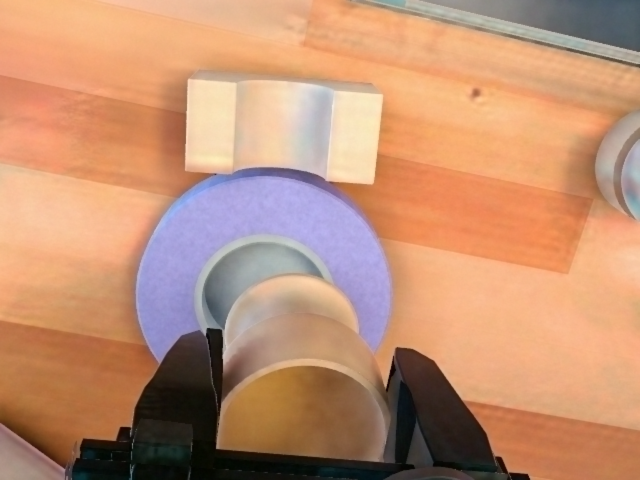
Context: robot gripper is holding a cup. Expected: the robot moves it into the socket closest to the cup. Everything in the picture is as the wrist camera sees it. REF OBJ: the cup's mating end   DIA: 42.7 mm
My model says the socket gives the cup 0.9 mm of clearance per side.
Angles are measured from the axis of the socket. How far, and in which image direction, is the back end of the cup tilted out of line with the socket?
2° to the right
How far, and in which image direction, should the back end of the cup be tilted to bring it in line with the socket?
2° to the left
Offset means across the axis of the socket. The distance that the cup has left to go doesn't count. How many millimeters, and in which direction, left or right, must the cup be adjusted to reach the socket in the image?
8.9 mm, left
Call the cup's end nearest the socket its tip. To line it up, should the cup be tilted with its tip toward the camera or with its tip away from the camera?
Tilt it 3° with its tip away from the camera.
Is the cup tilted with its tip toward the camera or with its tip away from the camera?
It's tilted 3° with its tip toward the camera.
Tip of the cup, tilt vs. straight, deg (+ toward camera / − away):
3°
